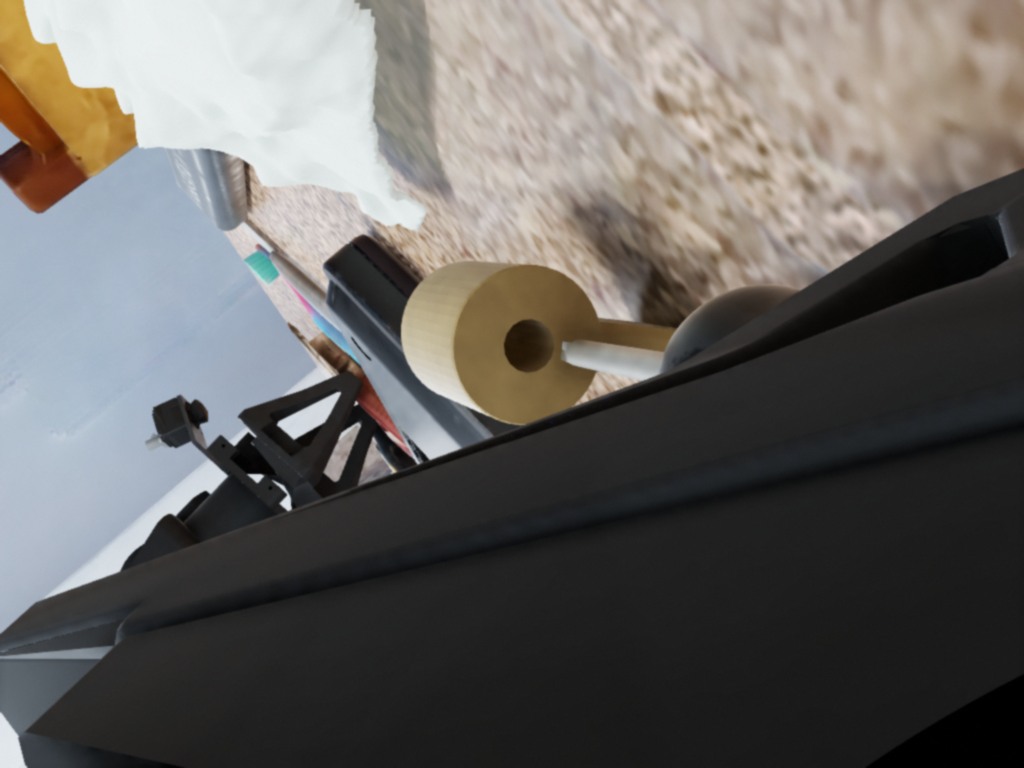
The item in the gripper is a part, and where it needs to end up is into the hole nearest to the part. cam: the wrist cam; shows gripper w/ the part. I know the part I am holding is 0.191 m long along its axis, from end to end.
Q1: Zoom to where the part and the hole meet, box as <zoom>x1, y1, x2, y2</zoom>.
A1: <zoom>490, 260, 680, 450</zoom>
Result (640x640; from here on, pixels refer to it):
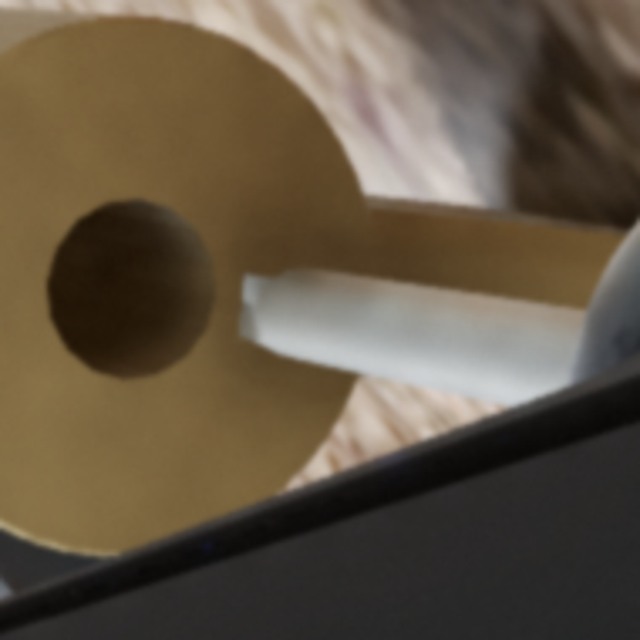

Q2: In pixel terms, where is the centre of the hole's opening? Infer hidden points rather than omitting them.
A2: [131, 289]

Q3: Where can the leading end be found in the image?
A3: [249, 303]

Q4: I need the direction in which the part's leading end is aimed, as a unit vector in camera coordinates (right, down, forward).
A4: [-0.24, -0.08, 0.97]

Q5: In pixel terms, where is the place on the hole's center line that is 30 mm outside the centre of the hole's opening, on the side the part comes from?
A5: [340, 340]

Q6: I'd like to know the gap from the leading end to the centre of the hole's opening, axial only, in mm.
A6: 1.9

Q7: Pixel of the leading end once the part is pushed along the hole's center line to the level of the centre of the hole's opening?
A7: [237, 300]

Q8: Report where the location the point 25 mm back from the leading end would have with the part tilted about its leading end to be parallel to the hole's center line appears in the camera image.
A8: [432, 346]

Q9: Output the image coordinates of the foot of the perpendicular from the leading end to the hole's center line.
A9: [143, 292]

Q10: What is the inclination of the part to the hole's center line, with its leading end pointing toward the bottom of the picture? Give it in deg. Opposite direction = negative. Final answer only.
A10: 1

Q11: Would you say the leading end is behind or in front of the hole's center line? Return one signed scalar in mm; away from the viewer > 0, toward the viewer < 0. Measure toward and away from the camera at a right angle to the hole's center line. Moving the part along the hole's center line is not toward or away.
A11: 6.6

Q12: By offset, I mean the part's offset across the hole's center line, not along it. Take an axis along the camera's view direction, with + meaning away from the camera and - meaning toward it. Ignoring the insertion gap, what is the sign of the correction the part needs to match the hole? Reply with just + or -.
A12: -

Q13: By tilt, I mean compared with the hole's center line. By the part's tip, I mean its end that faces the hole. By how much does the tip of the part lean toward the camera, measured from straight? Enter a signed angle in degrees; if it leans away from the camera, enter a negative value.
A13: -6°
